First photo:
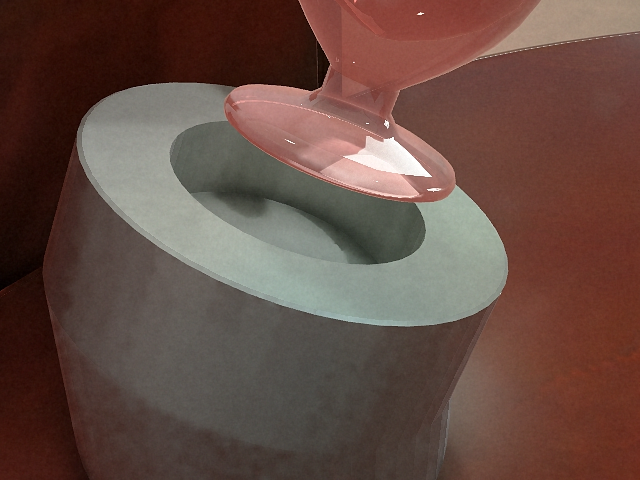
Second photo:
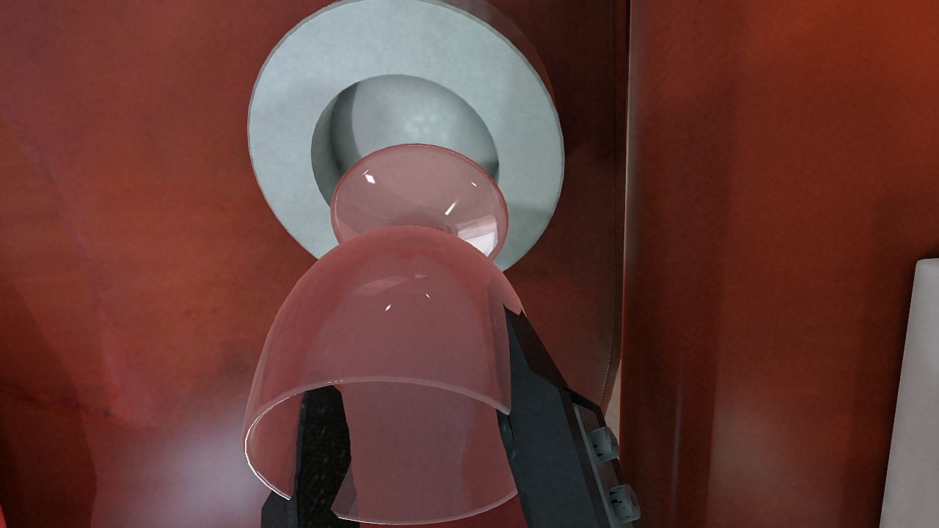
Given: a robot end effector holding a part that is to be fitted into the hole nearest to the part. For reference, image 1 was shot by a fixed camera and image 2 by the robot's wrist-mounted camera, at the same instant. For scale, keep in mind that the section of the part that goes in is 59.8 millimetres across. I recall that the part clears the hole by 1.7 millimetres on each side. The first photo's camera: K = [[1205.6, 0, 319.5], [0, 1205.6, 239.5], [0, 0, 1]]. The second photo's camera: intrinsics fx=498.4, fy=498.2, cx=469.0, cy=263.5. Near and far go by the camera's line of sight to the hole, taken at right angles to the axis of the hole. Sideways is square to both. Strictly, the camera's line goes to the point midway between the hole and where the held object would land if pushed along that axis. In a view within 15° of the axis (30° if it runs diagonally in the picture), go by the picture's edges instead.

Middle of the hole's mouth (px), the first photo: [300, 187]
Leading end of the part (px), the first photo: [337, 150]
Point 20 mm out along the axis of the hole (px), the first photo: [327, 113]
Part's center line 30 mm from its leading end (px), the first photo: [380, 35]
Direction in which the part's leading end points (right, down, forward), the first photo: [-0.33, 0.88, 0.35]
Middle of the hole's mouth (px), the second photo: [404, 171]
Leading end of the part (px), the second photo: [420, 220]
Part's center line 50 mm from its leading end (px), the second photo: [408, 329]
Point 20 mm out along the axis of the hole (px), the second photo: [393, 200]
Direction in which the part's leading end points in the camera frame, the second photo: [-0.01, -0.65, 0.76]
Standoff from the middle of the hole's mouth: 6 mm
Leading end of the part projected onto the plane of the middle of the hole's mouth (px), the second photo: [423, 212]
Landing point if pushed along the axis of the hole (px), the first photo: [329, 170]

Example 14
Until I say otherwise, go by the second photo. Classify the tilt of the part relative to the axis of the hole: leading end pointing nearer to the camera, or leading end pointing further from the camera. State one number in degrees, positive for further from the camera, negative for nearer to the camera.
-3

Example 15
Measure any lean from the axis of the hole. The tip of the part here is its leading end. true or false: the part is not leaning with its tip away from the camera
true

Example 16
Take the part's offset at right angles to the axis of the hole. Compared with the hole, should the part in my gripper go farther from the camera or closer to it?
It should go closer to the camera.

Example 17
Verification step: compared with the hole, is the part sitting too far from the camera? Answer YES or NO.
YES

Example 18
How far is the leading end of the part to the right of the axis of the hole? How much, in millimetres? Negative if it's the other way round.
10

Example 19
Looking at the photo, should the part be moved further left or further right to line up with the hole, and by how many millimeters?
Further left, 10 mm

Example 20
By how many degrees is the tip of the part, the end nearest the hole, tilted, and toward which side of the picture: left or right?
6° to the left

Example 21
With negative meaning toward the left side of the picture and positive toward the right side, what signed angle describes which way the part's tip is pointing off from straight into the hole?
-6°
